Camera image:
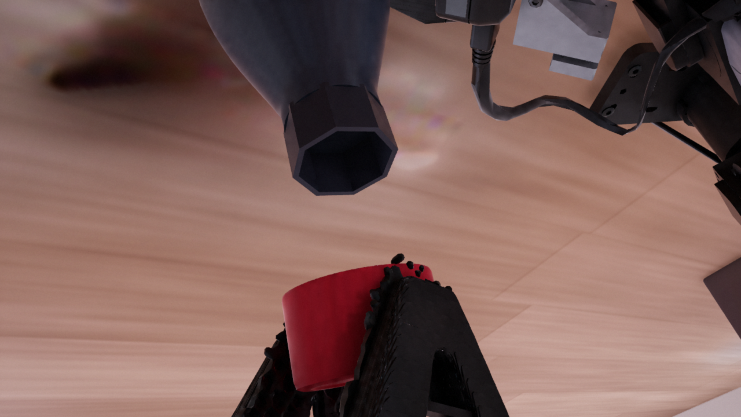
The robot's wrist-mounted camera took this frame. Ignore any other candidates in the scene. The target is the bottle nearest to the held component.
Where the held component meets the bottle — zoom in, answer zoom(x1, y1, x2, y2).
zoom(140, 40, 460, 360)
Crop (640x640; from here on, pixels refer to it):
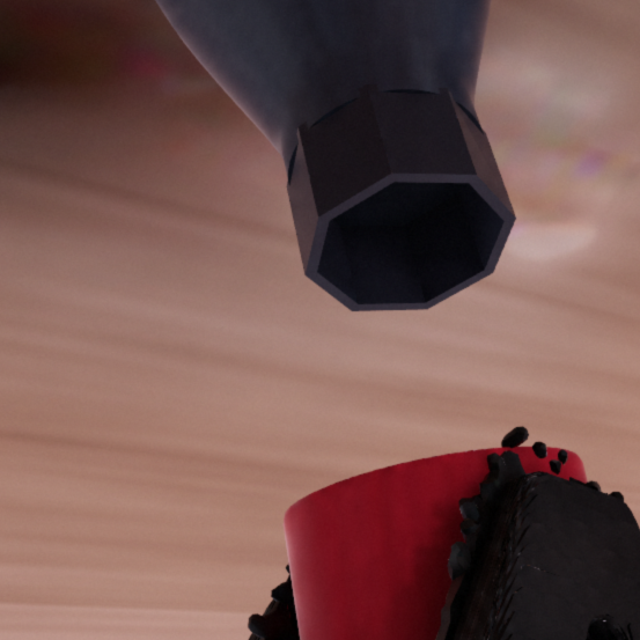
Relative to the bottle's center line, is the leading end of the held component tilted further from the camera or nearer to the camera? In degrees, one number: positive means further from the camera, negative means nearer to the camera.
-16
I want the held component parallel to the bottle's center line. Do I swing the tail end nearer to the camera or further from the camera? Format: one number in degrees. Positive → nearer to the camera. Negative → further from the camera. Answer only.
16
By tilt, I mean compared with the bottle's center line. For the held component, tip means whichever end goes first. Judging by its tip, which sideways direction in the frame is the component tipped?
Right
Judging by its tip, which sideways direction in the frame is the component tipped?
Right
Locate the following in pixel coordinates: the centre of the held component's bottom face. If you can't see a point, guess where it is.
[433, 489]
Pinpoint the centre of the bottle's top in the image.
[410, 246]
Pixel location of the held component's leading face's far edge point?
[445, 515]
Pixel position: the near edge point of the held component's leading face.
[418, 457]
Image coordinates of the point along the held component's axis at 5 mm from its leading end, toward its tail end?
[442, 536]
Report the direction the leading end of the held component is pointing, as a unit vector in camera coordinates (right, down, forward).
[-0.19, -0.93, 0.32]
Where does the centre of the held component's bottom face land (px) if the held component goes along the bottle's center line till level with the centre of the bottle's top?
[374, 256]
